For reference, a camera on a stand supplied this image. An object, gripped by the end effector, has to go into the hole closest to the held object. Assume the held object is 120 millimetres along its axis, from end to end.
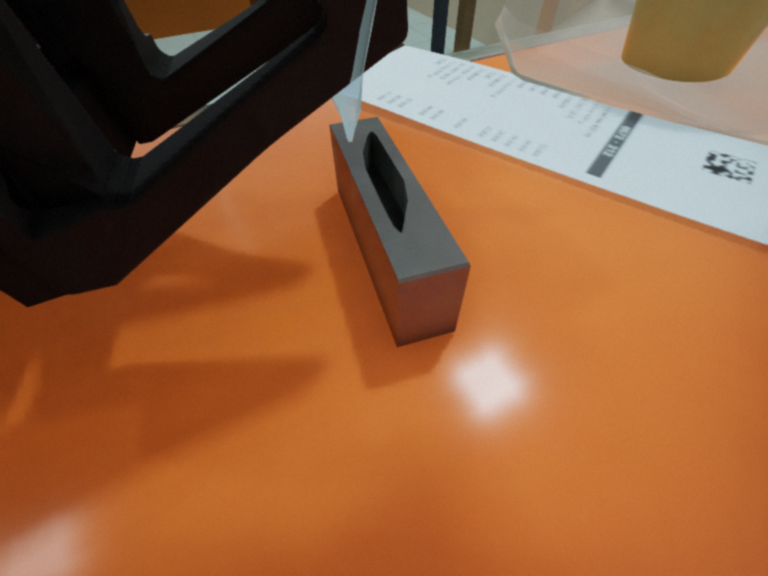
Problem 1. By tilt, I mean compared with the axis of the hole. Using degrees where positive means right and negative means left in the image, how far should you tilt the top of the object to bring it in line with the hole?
-12°

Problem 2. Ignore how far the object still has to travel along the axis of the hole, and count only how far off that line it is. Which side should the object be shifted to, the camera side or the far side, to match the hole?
The camera side, 1 mm.

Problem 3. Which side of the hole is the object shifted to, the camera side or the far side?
The far side, 1 mm.

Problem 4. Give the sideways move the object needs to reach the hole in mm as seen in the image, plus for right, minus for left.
+11 mm
